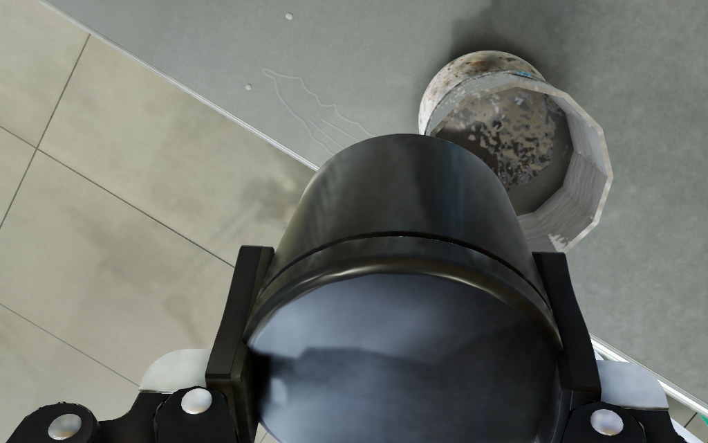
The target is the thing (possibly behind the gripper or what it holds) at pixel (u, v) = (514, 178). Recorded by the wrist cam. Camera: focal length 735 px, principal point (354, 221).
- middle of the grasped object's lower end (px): (404, 225)
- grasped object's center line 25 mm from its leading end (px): (403, 294)
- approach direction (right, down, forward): [0.11, -0.25, 0.96]
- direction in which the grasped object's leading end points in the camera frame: [0.06, -0.58, 0.82]
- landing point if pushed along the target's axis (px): (407, 204)
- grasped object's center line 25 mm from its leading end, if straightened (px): (398, 255)
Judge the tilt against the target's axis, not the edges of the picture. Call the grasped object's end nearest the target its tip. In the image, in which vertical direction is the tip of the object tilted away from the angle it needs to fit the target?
Up
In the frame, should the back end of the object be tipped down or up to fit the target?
up
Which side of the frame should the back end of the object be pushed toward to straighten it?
Left
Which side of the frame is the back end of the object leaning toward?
Right
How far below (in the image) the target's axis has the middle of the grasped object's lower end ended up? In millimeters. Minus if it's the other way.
7.5
